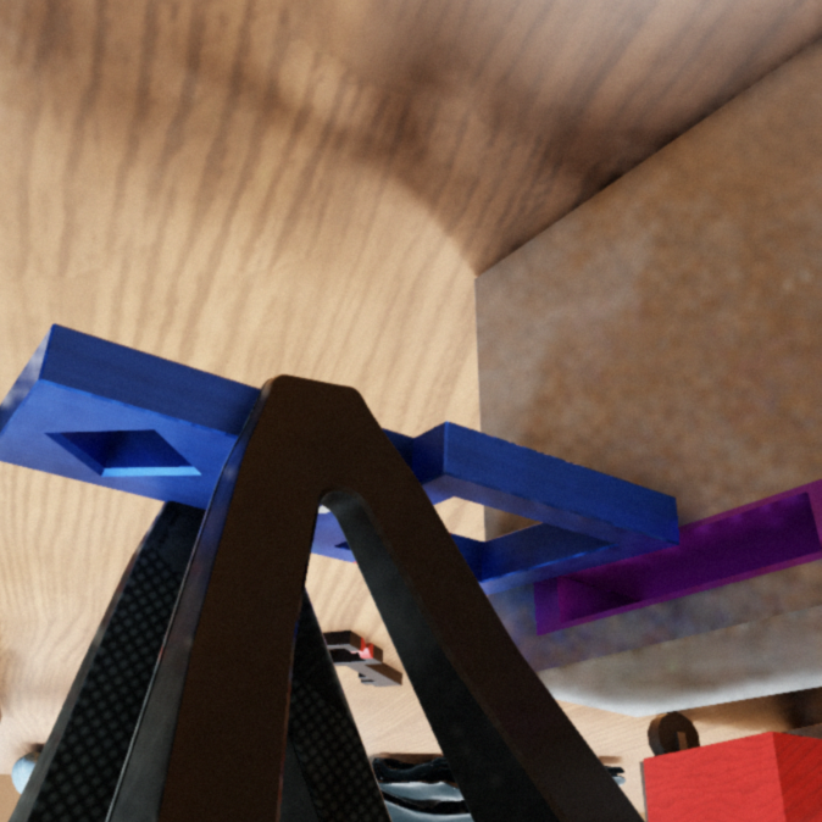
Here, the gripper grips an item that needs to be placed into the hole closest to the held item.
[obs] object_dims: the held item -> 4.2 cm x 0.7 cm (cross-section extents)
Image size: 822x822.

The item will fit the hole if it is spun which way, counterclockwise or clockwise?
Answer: counterclockwise

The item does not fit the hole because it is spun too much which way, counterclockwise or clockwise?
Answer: clockwise

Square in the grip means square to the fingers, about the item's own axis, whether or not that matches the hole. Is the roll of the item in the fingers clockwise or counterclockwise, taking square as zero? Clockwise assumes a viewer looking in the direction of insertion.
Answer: clockwise

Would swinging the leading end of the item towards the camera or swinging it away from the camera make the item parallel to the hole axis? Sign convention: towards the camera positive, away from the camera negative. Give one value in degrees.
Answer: -3.8

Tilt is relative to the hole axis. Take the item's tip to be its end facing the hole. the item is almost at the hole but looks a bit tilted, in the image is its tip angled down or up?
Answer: its tip is angled up.

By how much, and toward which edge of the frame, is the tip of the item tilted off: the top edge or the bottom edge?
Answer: 2.4° toward the top edge

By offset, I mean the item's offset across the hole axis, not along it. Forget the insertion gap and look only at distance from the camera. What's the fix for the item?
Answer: Move it toward the camera.

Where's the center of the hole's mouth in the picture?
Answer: [671, 564]

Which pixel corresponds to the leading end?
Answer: [572, 551]

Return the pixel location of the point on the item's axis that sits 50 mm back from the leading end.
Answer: [290, 472]

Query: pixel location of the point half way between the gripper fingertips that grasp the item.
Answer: [269, 456]

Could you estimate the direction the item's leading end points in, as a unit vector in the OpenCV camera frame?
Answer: [0.85, 0.30, 0.43]

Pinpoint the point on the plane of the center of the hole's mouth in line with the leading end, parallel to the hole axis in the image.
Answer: [579, 553]
